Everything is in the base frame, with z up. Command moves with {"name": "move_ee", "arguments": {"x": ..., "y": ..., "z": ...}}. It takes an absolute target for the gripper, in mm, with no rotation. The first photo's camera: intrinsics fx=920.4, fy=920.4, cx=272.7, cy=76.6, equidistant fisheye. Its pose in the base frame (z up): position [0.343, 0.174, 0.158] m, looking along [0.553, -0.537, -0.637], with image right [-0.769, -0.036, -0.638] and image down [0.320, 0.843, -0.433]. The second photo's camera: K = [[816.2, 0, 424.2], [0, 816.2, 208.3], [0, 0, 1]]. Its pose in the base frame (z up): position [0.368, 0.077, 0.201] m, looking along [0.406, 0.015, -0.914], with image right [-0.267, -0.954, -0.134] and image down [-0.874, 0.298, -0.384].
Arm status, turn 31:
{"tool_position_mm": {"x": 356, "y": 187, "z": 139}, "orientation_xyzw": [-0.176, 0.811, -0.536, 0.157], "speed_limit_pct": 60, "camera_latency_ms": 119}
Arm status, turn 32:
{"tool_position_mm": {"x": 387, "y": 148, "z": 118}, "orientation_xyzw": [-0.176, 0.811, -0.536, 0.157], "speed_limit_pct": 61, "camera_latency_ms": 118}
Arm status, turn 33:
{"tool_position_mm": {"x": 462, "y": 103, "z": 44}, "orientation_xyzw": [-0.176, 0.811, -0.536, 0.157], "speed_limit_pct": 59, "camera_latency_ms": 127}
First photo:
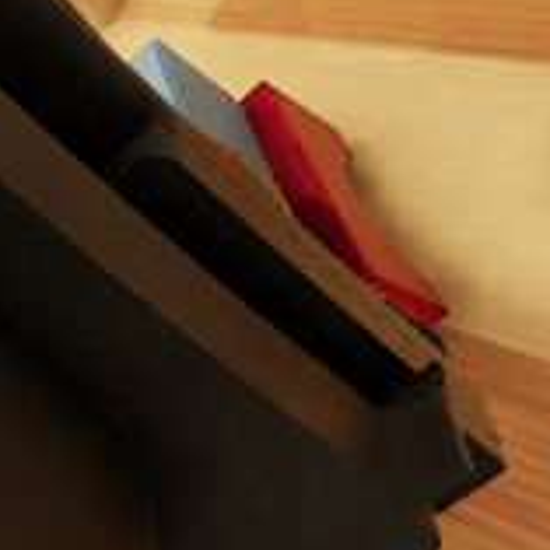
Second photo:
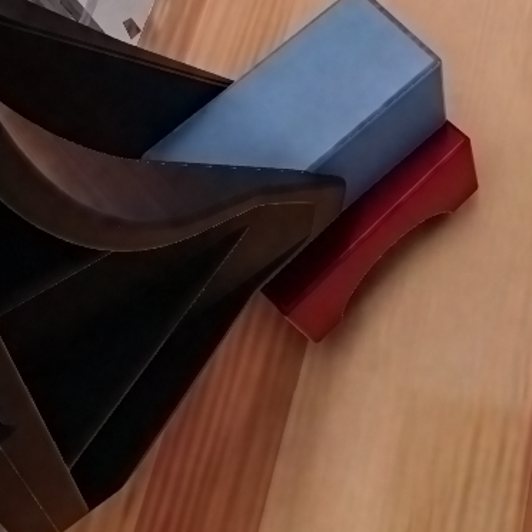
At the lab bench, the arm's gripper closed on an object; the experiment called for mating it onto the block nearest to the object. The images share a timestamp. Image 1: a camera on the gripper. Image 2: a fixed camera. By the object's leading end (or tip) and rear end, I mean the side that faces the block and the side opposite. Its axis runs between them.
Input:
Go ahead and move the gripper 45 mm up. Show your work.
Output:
Now at {"x": 462, "y": 103, "z": 44}
Move by {"x": 0, "y": 0, "z": 45}
x: 462 + 0 = 462
y: 103 + 0 = 103
z: 44 + 45 = 89
Answer: {"name": "move_ee", "arguments": {"x": 462, "y": 103, "z": 89}}

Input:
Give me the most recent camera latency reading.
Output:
127 ms

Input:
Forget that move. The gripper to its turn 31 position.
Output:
{"name": "move_ee", "arguments": {"x": 356, "y": 187, "z": 139}}
